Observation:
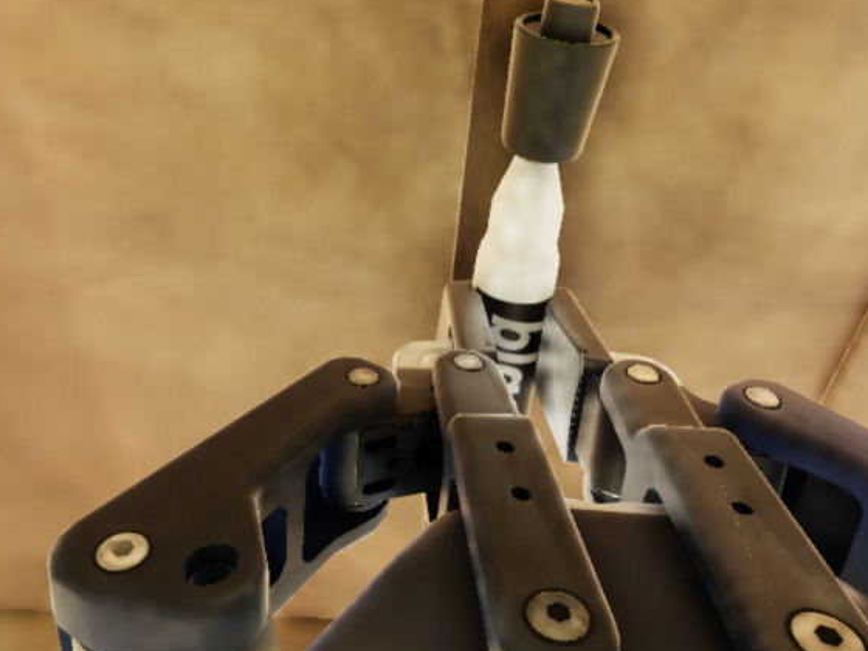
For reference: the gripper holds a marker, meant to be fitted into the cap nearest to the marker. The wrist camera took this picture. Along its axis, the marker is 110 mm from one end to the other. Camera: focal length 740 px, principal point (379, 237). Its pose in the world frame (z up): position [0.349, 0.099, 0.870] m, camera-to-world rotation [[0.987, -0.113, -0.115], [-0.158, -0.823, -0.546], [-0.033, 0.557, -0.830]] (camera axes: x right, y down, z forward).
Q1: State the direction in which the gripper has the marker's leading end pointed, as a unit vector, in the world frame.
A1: [0.23, 0.96, -0.14]

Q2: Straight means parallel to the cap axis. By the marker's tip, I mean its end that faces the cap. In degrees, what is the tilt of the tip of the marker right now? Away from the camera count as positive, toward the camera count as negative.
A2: +7.9°

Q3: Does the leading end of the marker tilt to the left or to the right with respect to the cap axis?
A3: left

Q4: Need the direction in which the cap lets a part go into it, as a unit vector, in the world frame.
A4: [0.24, 0.97, 0.00]

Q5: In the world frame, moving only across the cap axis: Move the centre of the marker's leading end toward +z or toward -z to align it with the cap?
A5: +z

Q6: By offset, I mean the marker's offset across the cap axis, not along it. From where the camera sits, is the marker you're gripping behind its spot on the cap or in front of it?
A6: Behind

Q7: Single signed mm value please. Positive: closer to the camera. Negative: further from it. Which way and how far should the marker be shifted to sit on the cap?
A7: 2.3
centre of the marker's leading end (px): (536, 157)
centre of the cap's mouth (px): (541, 143)
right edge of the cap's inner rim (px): (579, 151)
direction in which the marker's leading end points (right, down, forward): [0.08, -0.90, -0.44]
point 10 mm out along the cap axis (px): (530, 188)
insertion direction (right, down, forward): [0.08, -0.82, -0.56]
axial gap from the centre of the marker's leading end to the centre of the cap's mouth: 4.2 mm
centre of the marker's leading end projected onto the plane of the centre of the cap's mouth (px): (540, 138)
